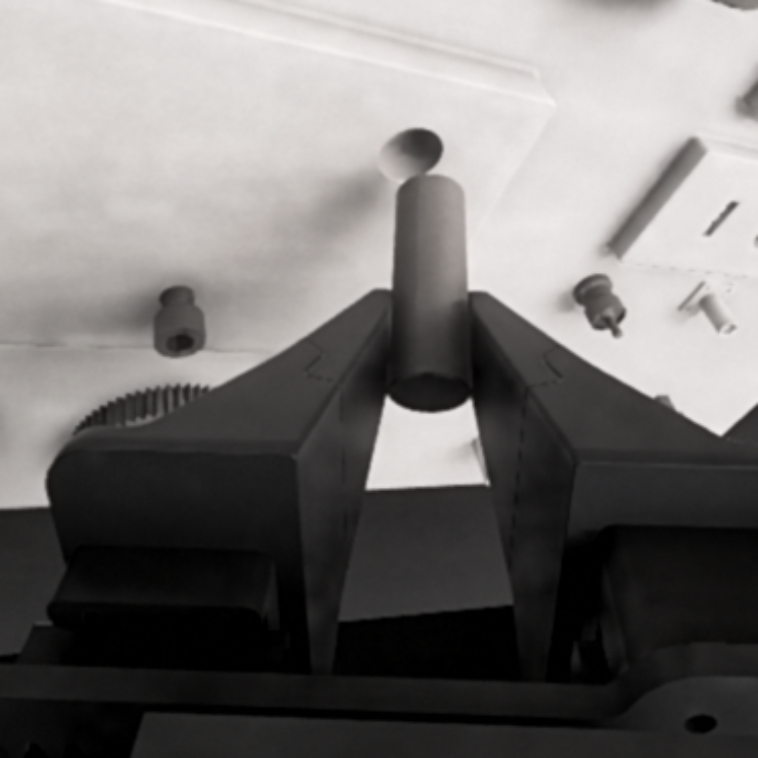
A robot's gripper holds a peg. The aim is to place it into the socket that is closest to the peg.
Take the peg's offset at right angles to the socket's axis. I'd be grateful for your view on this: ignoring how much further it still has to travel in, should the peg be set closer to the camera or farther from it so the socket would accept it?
farther
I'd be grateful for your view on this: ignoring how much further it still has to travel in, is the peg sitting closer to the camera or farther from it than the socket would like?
closer
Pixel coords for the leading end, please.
x=430, y=195
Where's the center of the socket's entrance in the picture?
x=410, y=155
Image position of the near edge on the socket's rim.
x=401, y=131
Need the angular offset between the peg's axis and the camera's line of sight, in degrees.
49°
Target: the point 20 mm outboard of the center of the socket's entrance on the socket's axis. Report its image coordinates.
x=433, y=211
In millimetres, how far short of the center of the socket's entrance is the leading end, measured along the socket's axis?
17.3 mm
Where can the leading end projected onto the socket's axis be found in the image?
x=430, y=202
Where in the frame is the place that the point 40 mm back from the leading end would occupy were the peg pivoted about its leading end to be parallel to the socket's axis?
x=489, y=336
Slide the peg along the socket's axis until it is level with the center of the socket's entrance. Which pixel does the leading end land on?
x=410, y=147
